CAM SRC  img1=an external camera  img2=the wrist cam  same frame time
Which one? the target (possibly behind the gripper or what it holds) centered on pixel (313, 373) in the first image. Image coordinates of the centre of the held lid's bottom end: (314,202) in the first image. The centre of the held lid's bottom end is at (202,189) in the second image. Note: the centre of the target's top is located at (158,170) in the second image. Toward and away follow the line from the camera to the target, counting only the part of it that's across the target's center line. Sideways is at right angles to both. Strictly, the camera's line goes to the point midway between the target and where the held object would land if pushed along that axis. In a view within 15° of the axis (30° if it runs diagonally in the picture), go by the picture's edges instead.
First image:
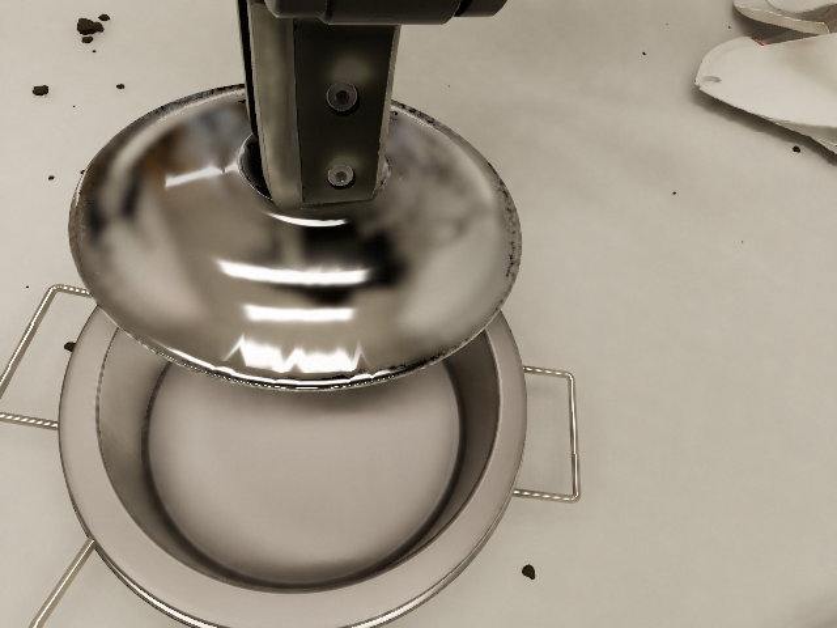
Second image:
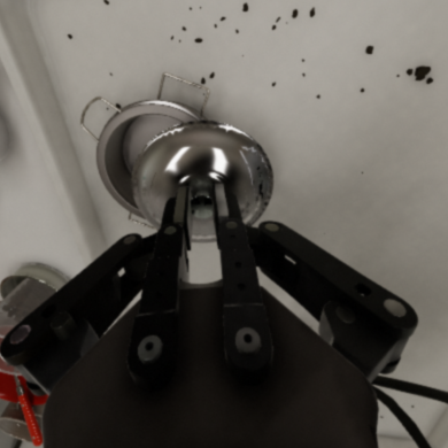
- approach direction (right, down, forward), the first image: [-0.18, 0.48, 0.86]
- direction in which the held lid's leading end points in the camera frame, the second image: [0.00, -0.48, 0.88]
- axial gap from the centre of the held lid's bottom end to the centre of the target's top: 15.0 mm
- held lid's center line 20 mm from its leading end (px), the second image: (202,205)
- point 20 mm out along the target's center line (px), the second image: (150,183)
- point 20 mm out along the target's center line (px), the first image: (314,331)
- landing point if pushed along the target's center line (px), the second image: (205,179)
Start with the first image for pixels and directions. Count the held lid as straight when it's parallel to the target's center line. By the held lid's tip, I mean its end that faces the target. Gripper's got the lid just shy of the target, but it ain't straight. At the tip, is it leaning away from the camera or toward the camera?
Toward
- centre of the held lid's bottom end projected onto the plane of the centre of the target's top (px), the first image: (313,241)
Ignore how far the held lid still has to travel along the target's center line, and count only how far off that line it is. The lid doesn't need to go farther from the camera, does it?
No, it doesn't.
